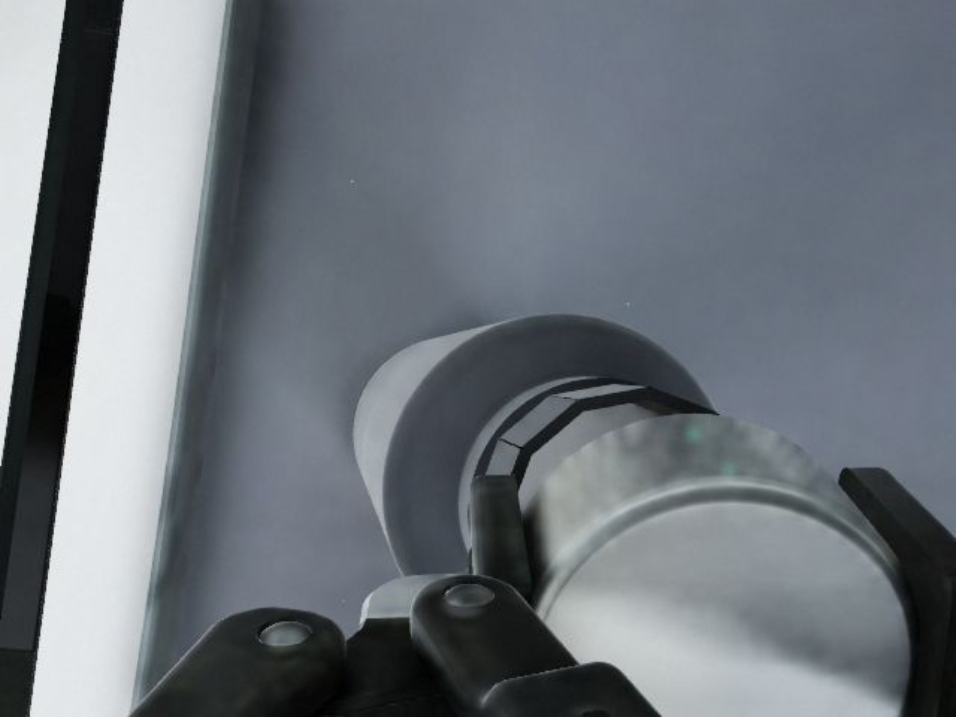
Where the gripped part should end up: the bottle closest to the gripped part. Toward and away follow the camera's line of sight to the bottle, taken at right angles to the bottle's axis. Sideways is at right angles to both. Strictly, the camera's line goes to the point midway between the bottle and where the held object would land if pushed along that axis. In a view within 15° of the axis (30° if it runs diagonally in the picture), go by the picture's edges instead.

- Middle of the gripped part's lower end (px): (683, 581)
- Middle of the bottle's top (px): (637, 530)
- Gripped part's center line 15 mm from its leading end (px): (704, 635)
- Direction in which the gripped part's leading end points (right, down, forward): [0.00, -0.27, 0.96]
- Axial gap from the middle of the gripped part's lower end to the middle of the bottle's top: 14.6 mm
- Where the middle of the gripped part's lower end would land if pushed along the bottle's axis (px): (653, 563)
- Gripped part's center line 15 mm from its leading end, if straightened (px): (721, 603)
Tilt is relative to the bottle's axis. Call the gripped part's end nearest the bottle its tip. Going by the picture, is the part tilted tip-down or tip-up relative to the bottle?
tip-up
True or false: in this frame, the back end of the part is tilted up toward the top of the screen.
False
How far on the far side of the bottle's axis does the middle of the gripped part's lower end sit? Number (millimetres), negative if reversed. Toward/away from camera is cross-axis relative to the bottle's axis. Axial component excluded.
4.8
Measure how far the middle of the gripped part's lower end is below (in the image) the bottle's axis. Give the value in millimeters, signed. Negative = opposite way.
3.1
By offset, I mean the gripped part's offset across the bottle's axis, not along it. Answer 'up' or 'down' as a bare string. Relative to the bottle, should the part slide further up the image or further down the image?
up
